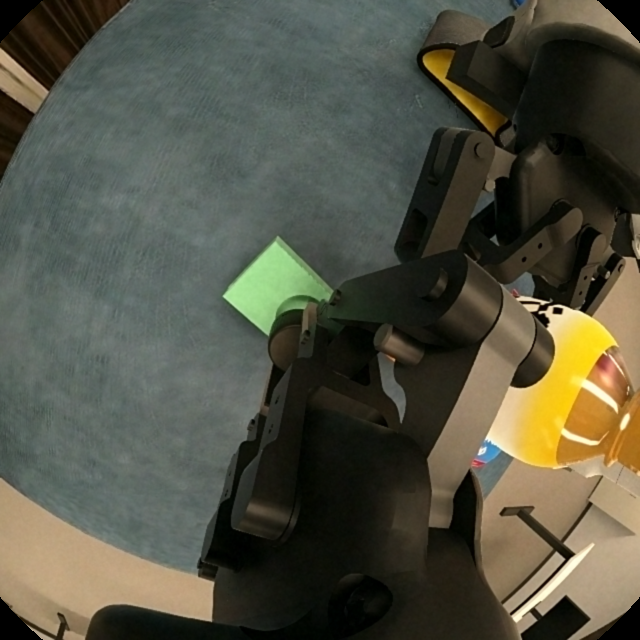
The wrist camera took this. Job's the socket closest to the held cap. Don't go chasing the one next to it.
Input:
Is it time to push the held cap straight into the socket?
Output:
No. Move the held cap 0.0020 m right and 0.0017 m away from the camera. Then slide it straight in.
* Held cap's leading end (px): (298, 334)
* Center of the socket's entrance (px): (301, 319)
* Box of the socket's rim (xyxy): [275, 294, 327, 342]
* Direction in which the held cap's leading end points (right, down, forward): [-0.05, -0.43, 0.90]
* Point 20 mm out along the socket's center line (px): (301, 336)
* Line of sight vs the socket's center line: 25°
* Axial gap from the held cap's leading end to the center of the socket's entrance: 0.0209 m
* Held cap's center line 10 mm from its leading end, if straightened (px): (298, 343)
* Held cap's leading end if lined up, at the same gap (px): (301, 336)
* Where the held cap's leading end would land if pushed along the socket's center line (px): (298, 317)
